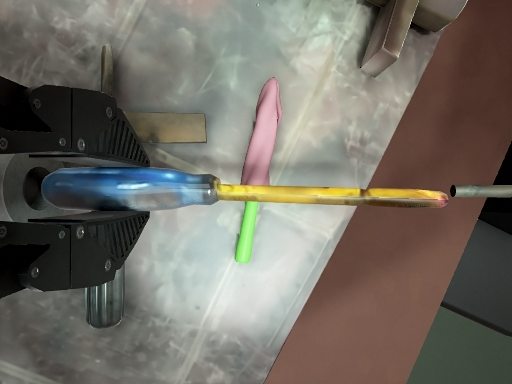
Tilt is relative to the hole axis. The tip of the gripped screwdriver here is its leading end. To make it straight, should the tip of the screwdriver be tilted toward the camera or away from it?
The tip should be tilted 2.4° away from the camera.
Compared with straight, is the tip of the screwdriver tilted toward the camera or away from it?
The tip is tilted 2.4° toward the camera.
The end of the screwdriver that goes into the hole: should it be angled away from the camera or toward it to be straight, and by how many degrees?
Away from the camera, 2.4°
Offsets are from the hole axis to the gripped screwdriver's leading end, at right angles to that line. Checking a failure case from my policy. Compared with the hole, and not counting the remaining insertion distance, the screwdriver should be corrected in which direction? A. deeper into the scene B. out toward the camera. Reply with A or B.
A
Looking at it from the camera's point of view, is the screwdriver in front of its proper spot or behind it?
front
